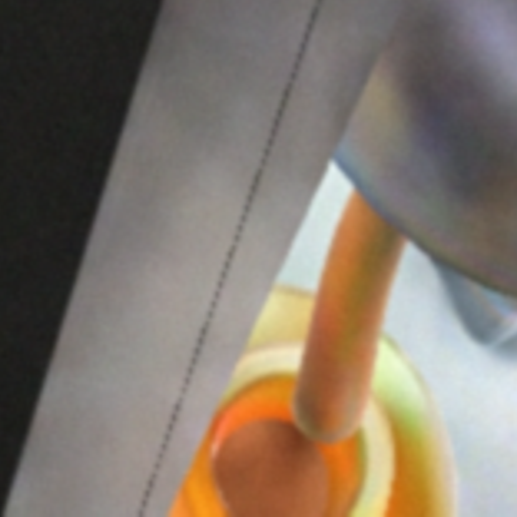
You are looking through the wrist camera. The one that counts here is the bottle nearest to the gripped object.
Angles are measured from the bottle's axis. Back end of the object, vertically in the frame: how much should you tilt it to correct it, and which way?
4°, down

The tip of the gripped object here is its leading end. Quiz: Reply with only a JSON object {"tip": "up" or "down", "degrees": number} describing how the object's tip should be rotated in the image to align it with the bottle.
{"tip": "up", "degrees": 4}

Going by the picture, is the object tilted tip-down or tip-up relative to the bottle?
tip-down

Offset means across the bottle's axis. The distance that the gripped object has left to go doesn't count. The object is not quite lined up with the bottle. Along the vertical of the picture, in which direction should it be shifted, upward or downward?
Downward

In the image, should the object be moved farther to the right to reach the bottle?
No

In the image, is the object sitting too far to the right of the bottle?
Yes

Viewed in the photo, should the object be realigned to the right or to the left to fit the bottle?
Left
